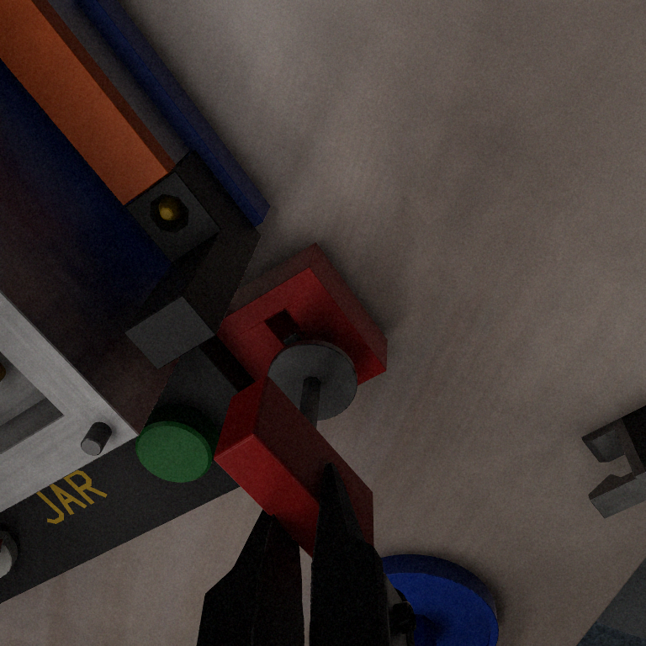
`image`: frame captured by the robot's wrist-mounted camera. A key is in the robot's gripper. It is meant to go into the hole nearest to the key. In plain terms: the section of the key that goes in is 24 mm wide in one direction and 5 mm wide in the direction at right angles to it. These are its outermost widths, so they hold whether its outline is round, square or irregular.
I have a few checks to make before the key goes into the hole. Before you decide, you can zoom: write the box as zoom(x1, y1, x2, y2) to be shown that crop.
zoom(80, 220, 460, 600)
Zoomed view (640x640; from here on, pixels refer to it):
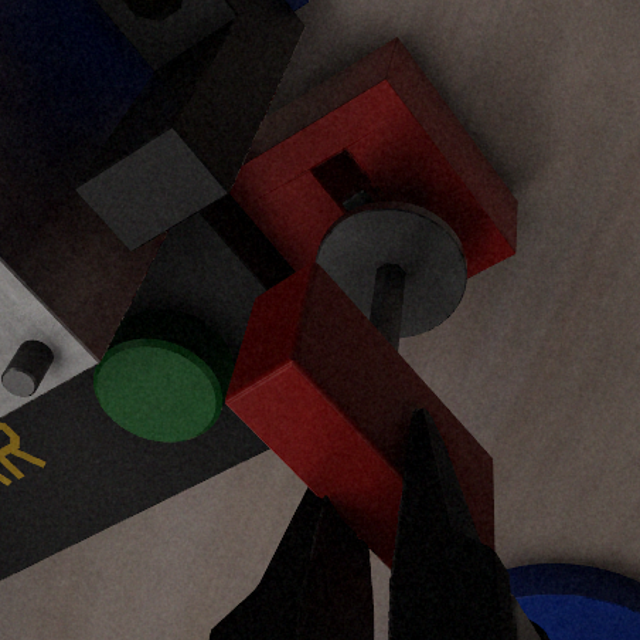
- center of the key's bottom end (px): (395, 231)
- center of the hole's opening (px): (372, 214)
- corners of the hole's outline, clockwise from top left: (311, 169), (346, 149), (431, 258), (397, 276)
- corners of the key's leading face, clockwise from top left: (345, 191), (365, 178), (444, 270), (424, 282)
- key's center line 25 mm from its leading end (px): (386, 308)
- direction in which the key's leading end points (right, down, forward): [0.05, -0.46, 0.89]
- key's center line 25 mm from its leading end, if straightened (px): (379, 313)
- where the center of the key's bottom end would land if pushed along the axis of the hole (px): (397, 221)
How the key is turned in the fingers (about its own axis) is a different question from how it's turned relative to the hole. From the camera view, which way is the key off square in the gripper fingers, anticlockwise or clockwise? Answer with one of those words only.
anticlockwise
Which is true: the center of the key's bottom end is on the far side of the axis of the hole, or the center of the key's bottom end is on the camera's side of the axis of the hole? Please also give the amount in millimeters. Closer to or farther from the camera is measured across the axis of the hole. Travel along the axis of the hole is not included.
0.1 mm to the far side
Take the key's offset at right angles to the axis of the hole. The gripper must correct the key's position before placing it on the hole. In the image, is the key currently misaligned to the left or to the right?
To the right
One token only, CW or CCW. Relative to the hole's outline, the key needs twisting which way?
CW
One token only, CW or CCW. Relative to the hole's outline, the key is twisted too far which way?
CCW
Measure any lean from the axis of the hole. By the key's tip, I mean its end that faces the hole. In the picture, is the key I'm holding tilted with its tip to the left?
Yes
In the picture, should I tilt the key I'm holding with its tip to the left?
No
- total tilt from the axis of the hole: 4 degrees
